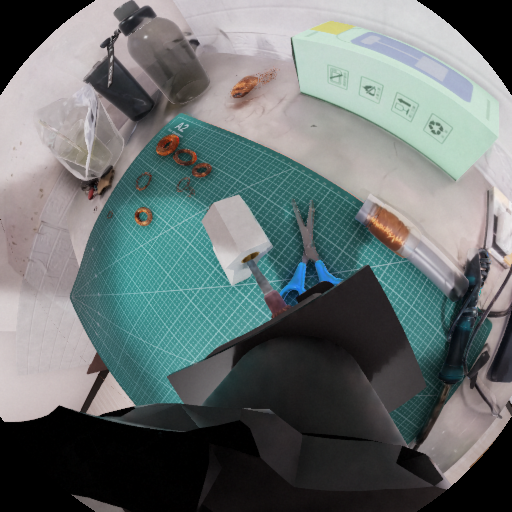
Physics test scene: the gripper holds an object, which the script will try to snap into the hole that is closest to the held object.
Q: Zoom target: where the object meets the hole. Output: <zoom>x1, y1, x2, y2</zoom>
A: <zoom>220, 240, 320, 340</zoom>
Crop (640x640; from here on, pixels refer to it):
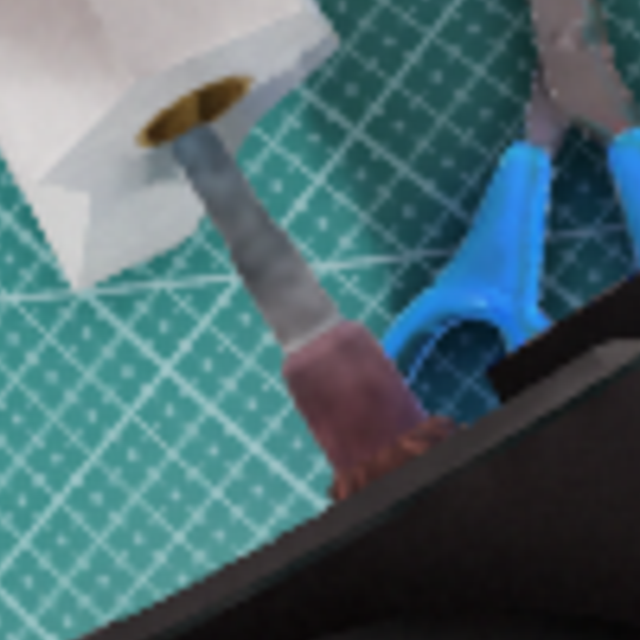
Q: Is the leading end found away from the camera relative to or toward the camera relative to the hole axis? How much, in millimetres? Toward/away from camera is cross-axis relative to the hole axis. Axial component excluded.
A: Unclear from this view: probably between 8.0 mm toward and 4.0 mm away. I'd look again from closer, or from another side.
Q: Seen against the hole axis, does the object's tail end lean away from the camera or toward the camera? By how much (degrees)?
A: away, 7.3 deg
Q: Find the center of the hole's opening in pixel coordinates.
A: [194, 111]
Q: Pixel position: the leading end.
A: [188, 133]
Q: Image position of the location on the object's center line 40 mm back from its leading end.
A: [357, 405]
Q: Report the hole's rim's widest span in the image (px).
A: 113 px
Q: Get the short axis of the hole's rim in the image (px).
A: 32 px
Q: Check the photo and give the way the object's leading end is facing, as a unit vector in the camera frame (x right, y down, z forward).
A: [-0.52, -0.84, 0.15]
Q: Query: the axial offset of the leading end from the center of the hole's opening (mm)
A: 1.9 mm
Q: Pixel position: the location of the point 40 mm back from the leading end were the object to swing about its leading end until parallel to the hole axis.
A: [347, 412]
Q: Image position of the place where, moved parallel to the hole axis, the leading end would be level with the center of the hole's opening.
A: [181, 120]
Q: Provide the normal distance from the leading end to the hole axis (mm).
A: 2.1 mm
